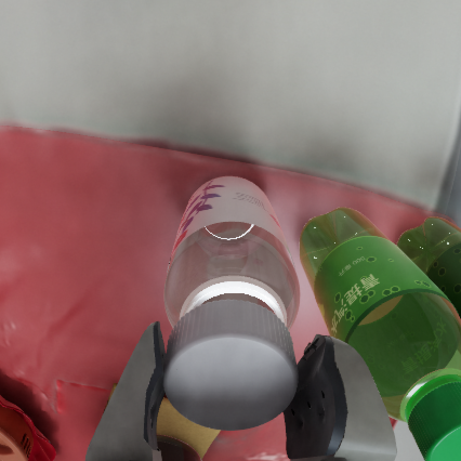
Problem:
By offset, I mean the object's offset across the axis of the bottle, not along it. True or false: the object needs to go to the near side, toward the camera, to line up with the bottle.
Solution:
False
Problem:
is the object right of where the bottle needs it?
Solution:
no
